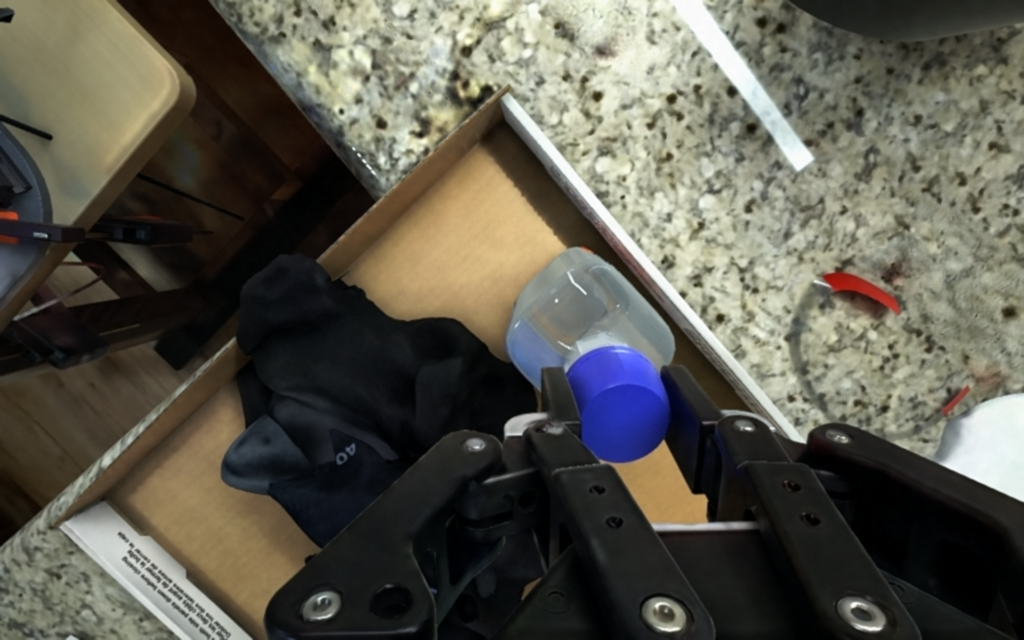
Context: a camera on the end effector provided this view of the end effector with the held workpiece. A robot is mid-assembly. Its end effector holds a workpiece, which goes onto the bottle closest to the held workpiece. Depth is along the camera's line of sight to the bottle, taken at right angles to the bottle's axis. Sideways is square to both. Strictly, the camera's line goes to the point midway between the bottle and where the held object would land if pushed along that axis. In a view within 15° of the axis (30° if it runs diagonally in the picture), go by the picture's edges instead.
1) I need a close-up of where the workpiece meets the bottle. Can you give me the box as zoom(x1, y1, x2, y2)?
zoom(540, 310, 700, 470)
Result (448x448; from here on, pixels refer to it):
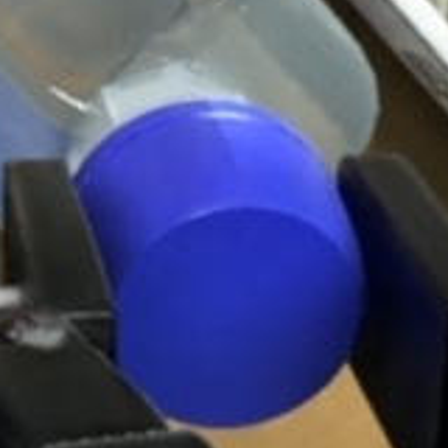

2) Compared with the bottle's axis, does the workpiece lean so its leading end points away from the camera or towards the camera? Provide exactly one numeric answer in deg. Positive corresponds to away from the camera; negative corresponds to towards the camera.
-9

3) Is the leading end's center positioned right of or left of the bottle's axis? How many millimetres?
Left, 0.2 mm

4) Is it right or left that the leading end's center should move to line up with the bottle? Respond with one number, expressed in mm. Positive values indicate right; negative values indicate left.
0.2

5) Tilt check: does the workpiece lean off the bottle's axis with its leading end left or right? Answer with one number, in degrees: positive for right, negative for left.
0

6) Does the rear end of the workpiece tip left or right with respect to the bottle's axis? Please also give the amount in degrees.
0 degrees
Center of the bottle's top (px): (182, 193)
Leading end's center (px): (194, 225)
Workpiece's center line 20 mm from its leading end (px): (233, 312)
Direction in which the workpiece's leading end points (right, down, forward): [-0.03, -0.32, 0.95]
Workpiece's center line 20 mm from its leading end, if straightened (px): (221, 285)
